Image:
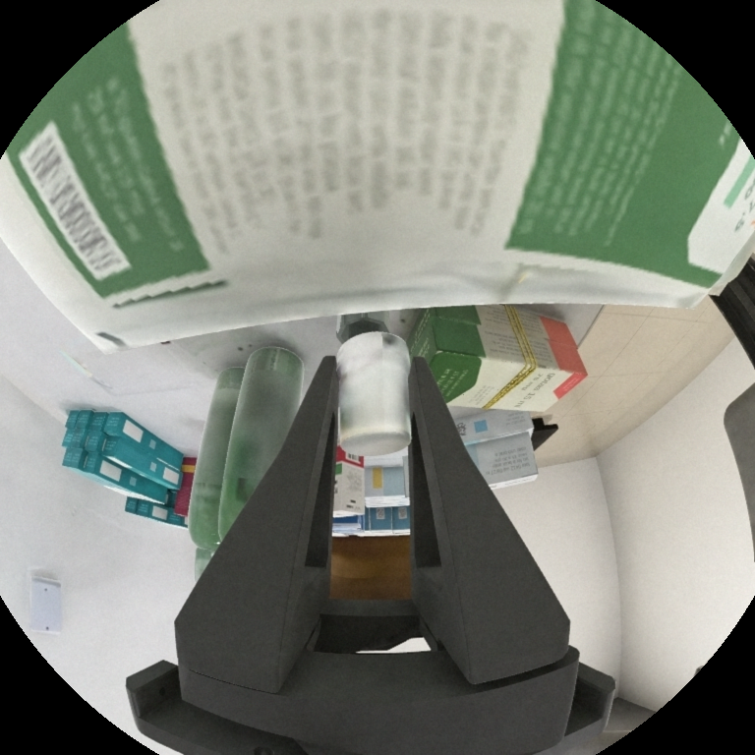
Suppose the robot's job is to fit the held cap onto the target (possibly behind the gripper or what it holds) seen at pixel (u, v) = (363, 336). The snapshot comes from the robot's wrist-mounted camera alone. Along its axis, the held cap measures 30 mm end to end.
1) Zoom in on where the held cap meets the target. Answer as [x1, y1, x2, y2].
[290, 290, 470, 470]
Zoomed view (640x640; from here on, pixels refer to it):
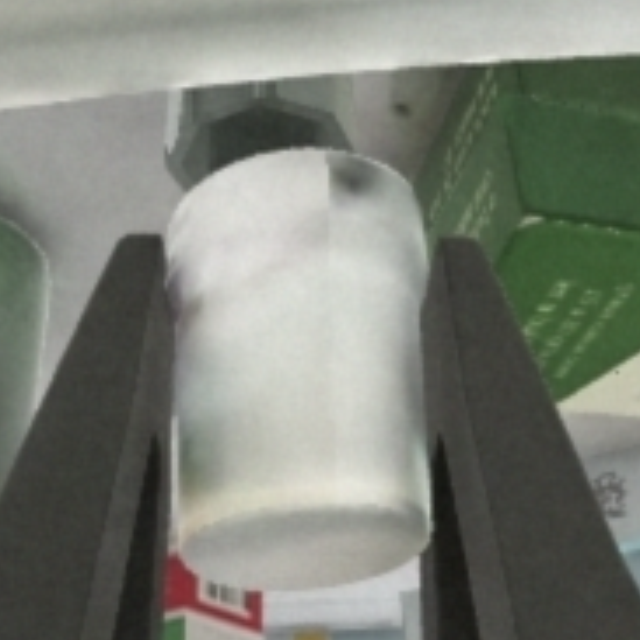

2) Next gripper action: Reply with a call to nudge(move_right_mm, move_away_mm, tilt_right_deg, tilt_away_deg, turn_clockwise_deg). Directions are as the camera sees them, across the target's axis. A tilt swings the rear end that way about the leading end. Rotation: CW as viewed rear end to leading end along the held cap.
nudge(-2.7, -0.1, 0, 0, 0)

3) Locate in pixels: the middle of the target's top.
x=261, y=164

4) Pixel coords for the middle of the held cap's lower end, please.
x=292, y=226

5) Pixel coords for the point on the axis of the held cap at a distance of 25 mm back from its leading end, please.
x=301, y=495

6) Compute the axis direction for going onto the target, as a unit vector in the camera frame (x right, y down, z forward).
[-0.03, -0.83, 0.55]

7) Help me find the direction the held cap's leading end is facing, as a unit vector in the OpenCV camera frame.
[-0.03, -0.83, 0.56]

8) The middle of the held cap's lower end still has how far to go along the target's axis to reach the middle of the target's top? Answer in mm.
7 mm

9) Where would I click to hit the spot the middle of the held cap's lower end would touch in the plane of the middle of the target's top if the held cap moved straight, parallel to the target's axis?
x=291, y=164
